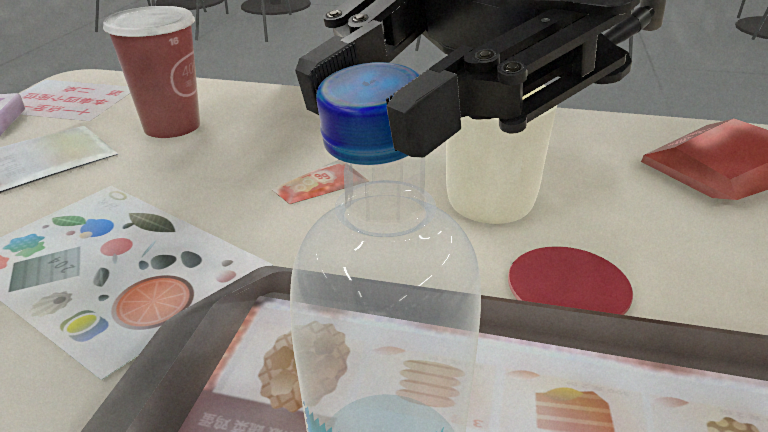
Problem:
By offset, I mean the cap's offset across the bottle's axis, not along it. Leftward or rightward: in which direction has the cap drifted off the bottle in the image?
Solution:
Leftward
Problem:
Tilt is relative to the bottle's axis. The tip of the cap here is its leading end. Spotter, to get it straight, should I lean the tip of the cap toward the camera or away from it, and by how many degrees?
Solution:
Toward the camera, 5°
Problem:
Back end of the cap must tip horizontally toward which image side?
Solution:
Right
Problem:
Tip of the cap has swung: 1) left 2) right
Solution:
2
